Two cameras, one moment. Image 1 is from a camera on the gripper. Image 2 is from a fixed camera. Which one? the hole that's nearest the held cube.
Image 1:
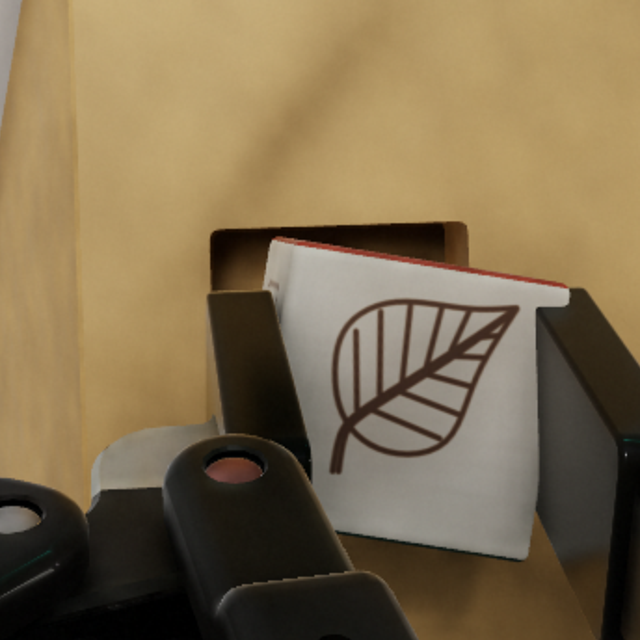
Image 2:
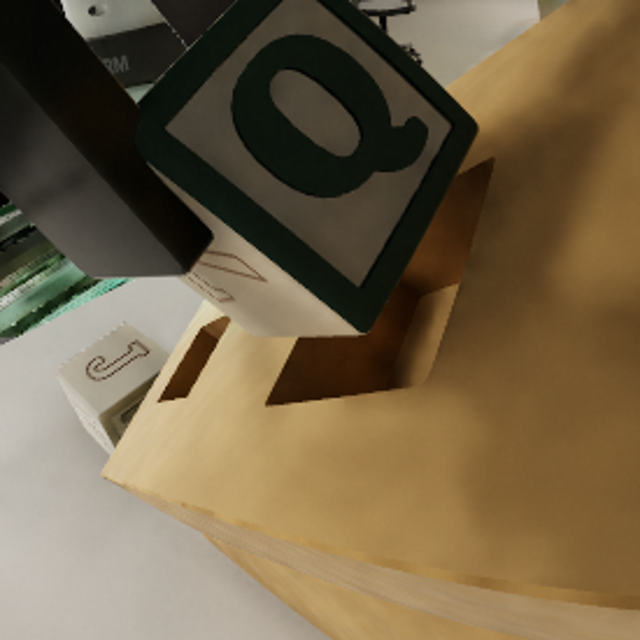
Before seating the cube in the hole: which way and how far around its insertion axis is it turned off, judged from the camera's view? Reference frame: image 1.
clockwise 11°
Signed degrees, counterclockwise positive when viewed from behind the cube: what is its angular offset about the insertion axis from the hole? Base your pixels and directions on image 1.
-11
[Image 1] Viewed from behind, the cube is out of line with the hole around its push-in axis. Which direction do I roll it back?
Counterclockwise
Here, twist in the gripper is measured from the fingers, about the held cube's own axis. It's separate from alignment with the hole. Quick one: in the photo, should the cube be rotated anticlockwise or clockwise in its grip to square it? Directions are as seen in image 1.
It should be rotated anticlockwise in its grip.
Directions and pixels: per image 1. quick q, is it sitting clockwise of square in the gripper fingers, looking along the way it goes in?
yes
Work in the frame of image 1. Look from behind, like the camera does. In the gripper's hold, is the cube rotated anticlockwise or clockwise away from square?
It's rotated clockwise by 10 degrees.
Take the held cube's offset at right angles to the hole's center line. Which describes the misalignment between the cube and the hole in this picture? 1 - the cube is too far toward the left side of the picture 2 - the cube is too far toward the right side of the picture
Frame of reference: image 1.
2
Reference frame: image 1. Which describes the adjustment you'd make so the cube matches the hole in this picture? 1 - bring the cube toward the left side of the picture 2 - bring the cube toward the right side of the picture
1
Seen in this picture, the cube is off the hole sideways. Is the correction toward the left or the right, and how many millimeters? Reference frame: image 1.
Toward the left, 2.9 mm
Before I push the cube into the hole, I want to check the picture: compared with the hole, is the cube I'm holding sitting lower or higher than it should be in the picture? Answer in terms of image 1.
lower
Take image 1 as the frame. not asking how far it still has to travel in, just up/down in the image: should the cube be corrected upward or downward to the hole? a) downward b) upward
b
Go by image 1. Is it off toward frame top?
No
